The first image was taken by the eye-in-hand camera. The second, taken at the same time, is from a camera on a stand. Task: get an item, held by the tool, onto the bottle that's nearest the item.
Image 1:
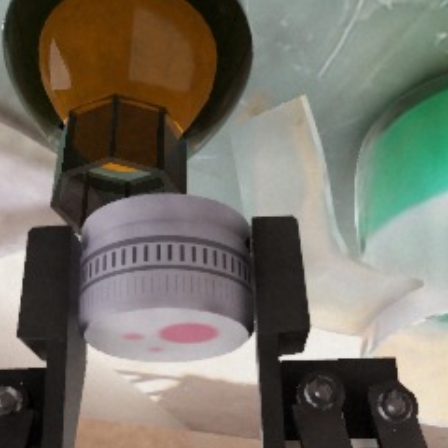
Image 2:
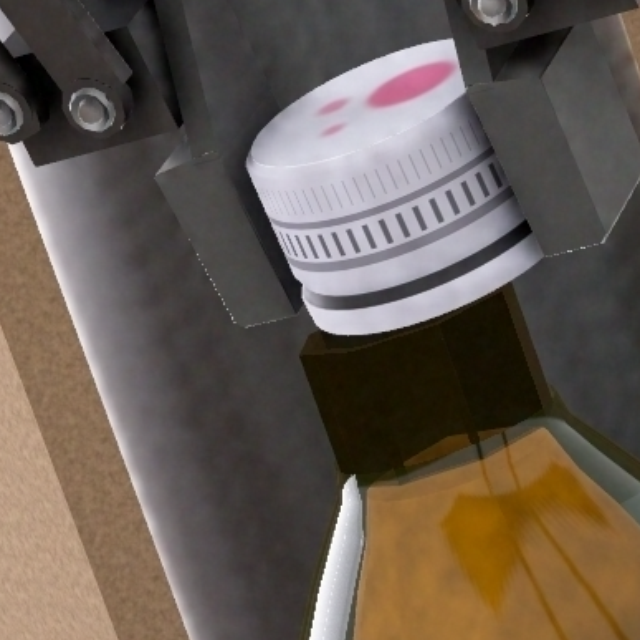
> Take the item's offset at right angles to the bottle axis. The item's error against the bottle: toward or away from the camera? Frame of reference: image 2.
Toward
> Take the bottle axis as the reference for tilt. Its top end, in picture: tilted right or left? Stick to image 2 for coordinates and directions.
left
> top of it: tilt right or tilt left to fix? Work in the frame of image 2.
right
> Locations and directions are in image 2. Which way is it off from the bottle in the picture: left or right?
Right
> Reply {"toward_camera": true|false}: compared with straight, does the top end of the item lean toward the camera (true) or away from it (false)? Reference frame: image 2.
{"toward_camera": true}
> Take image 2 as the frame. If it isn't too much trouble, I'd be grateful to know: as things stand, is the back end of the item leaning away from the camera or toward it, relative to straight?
Toward
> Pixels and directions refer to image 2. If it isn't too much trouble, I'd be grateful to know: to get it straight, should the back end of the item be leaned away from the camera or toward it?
Away
